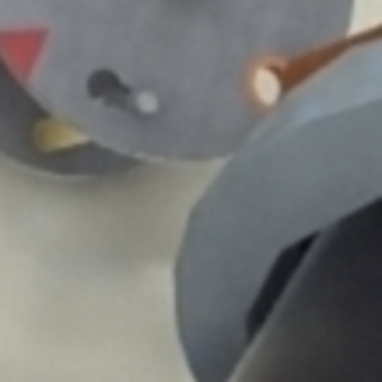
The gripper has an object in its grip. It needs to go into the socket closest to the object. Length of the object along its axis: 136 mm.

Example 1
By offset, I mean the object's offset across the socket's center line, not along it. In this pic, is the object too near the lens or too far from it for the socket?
Too near

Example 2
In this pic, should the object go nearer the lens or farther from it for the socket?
Farther
